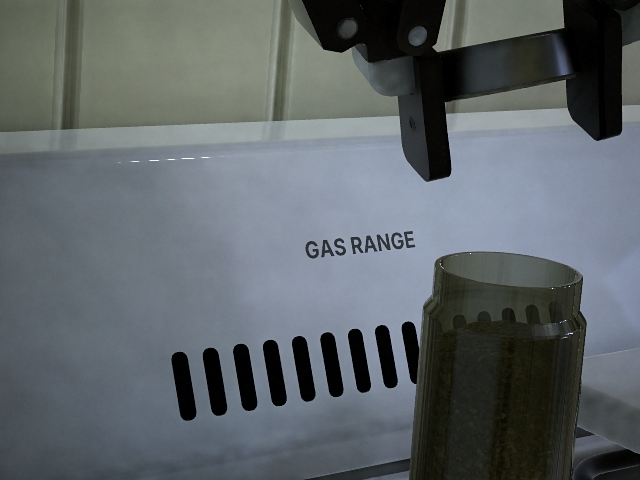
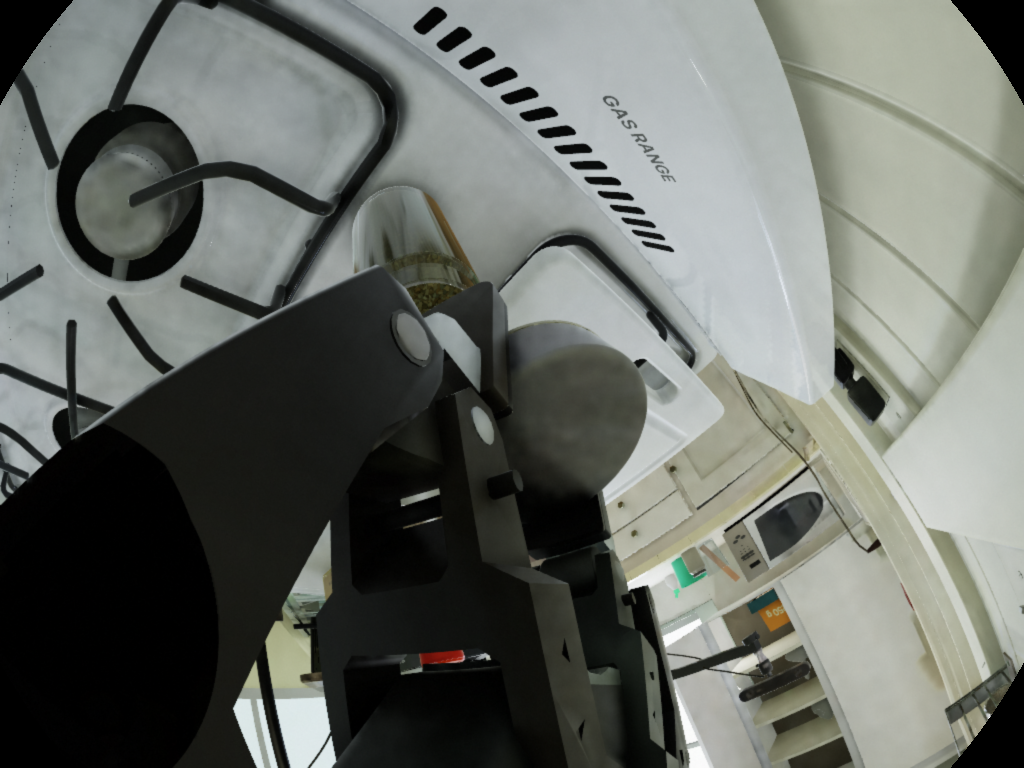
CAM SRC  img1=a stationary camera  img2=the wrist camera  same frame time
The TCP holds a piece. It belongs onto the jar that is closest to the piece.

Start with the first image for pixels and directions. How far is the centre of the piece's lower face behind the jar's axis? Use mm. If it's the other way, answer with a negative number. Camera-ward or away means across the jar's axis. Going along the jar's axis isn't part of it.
18.2
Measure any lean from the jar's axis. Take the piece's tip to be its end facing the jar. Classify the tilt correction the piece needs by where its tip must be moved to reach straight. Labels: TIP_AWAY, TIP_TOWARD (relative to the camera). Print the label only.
TIP_AWAY
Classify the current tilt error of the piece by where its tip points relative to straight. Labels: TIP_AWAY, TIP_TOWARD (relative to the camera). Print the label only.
TIP_TOWARD
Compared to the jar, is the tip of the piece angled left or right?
Right.
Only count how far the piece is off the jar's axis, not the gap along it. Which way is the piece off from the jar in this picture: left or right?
left
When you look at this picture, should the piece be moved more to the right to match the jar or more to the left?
right
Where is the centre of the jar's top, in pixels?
(508, 268)
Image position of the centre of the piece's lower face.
(500, 90)
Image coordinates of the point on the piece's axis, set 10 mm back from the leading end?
(494, 54)
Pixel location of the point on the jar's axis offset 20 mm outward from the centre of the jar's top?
(516, 197)
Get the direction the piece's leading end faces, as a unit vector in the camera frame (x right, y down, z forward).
[0.19, 0.98, 0.09]
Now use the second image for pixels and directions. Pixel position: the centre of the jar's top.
(427, 334)
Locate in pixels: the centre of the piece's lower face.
(535, 413)
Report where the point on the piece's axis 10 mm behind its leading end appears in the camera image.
(556, 438)
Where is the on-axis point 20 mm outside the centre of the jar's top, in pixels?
(440, 378)
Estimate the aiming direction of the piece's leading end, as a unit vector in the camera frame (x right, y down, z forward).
[-0.40, -0.46, 0.79]
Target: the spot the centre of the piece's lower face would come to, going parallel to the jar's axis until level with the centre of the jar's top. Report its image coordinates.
(480, 301)
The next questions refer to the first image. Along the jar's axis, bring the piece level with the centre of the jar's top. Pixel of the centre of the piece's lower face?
(485, 251)
